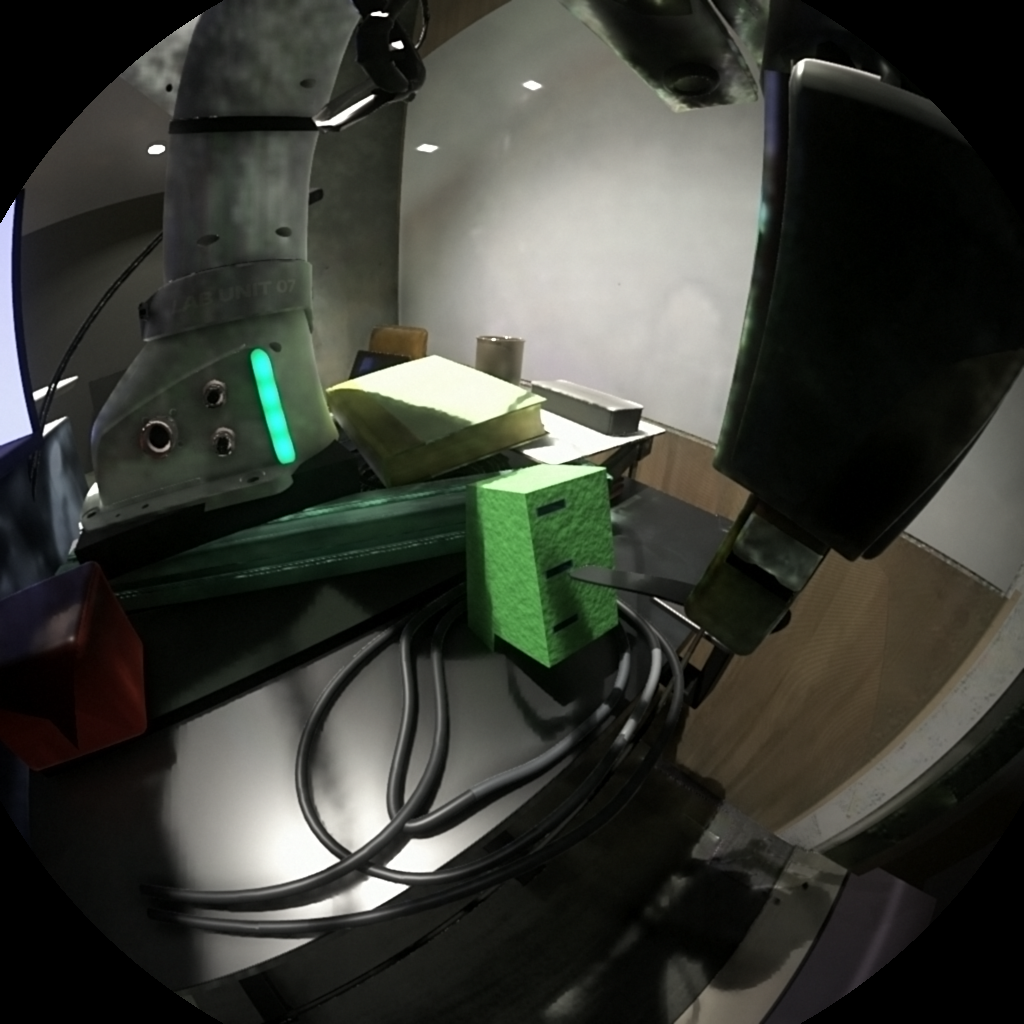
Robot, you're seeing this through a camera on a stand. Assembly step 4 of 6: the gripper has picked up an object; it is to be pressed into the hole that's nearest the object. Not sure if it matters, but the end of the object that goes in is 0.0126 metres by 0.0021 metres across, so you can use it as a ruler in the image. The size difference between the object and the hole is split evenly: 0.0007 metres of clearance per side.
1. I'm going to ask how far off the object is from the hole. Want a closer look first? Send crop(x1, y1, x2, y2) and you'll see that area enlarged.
crop(510, 470, 690, 650)
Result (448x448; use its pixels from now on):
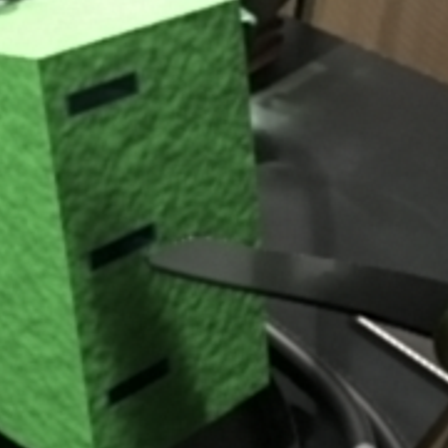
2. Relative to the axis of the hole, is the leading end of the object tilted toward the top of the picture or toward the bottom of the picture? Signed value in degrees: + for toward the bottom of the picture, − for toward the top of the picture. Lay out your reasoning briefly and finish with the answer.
Leading end at (168, 249)
30 mm back along its center line: (319, 290)
If it were straight, that would be at (322, 298)
The difference has a component of 7.5 px toward the top of the picture
At about 7.48 px/mm, that's 7.5 / 7.48 = 1.0 mm
Its rear end leans asin(1.0 / 30) = 2° that way, so its leading end points toward the bottom of the picture
=> 2
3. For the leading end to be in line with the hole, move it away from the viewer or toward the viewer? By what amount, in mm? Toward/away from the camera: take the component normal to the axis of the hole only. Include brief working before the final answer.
Leading end at (168, 249), hole at (123, 246)
Gap along the axis ≈ 13.5 mm
Pushed straight in, it lands at (111, 230)
Its miss has a component of 16.4 px toward the viewer
Scale that way ≈ 4.32 px/mm
Offset = 16.4 / 4.32 = 3.8 mm
=> 3.8 mm away
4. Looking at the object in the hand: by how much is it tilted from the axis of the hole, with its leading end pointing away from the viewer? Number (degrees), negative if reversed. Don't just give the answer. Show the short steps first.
Leading end at (168, 249)
30 mm back along its center line: (319, 290)
If it were straight, that would be at (322, 298)
The difference has a component of 4.9 px toward the viewer
At about 4.08 px/mm, that's 4.9 / 4.08 = 1.2 mm
Its rear end leans asin(1.2 / 30) = 2° that way, so its leading end points away from the viewer
=> 2
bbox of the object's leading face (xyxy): [140, 234, 194, 265]
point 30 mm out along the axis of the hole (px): (258, 292)
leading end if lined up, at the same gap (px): (180, 265)
